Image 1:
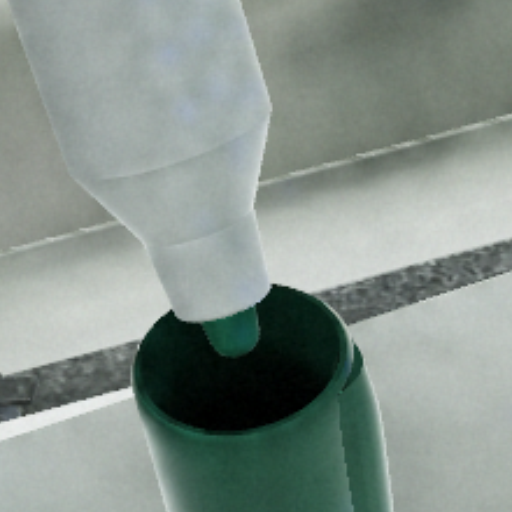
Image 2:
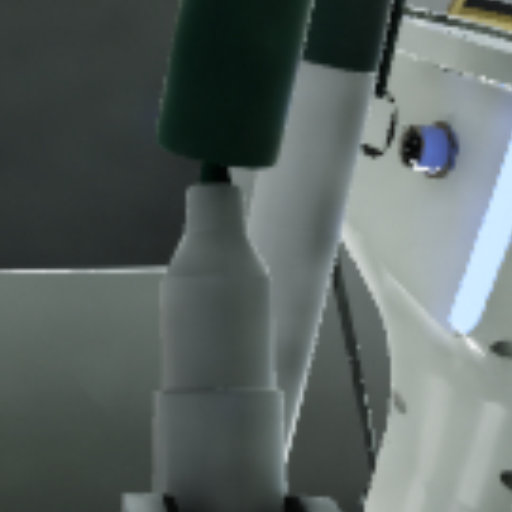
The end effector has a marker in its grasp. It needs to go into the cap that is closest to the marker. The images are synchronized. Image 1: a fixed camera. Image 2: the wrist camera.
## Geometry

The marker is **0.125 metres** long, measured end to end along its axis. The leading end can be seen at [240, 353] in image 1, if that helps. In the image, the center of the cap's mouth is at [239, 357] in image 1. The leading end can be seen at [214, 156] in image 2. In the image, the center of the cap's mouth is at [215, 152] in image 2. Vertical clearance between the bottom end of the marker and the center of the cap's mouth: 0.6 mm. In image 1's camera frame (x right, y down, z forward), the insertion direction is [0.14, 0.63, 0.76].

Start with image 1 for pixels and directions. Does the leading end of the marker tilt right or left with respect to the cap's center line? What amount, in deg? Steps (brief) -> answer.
Leading end at [240, 353]
20 mm back along its center line: [151, 79]
If it were straight, that would be at [198, 120]
The difference has a component of 40.1 px left
At about 15.73 px/mm, that's 40.1 / 15.73 = 2.5 mm
Its tail end leans asin(2.5 / 20) = 7° that way, so its leading end points right
So: 7° right
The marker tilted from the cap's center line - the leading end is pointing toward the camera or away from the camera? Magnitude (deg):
23° toward
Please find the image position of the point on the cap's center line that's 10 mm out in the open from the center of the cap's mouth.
[220, 250]
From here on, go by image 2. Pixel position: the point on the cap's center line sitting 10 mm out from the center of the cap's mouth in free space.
[202, 226]
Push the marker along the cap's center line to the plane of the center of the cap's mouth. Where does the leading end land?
[215, 152]
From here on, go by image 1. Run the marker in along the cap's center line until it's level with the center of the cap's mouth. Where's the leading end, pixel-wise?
[241, 359]
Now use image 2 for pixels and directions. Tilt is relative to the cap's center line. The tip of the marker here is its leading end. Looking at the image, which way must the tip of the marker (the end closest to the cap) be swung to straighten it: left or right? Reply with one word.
right
